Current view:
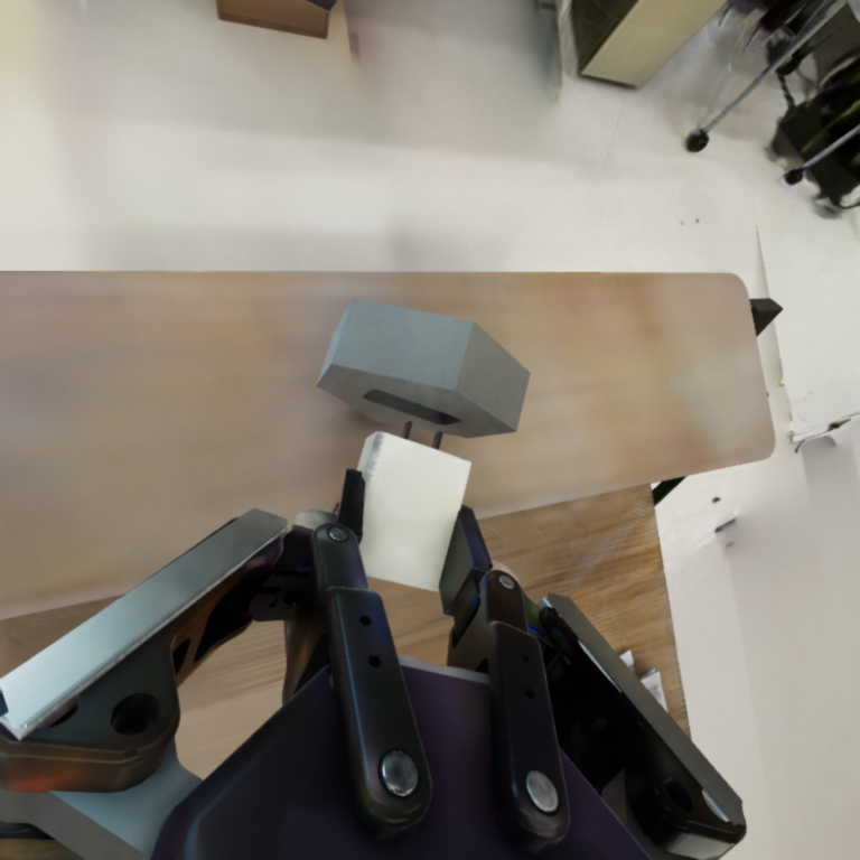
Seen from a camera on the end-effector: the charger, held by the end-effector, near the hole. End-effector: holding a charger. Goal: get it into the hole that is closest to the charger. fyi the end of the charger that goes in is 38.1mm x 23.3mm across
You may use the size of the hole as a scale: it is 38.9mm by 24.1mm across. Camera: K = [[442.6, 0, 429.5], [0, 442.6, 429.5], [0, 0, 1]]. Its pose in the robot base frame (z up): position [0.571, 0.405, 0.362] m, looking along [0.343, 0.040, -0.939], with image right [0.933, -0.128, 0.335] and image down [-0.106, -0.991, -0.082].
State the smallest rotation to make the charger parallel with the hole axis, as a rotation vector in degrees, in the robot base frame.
[3, -1, 1]
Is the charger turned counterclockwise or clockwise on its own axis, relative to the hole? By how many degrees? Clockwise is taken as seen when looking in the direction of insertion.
Counterclockwise, 2 degrees
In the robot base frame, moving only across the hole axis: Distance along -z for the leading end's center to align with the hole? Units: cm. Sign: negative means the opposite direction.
1.16
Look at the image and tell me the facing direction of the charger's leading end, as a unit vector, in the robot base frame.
[0.41, 0.91, -0.06]
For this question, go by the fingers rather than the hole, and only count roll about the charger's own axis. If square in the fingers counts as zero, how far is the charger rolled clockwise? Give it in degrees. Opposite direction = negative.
1
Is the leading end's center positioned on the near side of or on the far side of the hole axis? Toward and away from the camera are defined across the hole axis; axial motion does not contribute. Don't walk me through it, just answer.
Near side
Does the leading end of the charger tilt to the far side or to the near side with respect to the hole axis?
Far side
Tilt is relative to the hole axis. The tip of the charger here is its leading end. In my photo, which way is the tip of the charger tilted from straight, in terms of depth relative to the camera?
Away from the camera
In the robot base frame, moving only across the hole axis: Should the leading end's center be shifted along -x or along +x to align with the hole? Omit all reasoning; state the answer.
-x
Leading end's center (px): (424, 427)
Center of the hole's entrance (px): (411, 408)
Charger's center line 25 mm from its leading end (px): (407, 490)
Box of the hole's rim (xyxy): [360, 388, 465, 425]
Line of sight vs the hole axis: 78 degrees
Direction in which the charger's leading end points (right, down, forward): [0.25, -0.94, 0.23]
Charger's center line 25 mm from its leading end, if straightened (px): (406, 490)
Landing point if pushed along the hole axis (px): (429, 408)
